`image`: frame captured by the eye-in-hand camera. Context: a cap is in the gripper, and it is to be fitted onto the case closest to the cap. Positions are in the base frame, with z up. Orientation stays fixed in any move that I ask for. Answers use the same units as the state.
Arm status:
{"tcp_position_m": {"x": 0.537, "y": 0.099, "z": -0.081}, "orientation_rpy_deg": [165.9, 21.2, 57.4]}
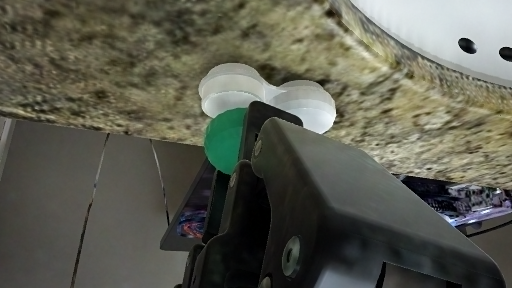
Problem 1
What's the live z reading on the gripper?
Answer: -0.081 m

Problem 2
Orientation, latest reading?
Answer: [165.9, 21.2, 57.4]

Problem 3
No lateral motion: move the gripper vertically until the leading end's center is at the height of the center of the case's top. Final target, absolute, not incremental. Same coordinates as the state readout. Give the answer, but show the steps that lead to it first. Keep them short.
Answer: Now at {"x": 0.537, "y": 0.099, "z": -0.081}
Move by {"x": 0.000, "y": 0.000, "z": -0.016}
x: 0.537 + 0.000 = 0.537
y: 0.099 + 0.000 = 0.099
z: -0.081 - 0.016 = -0.097
=> {"x": 0.537, "y": 0.099, "z": -0.097}
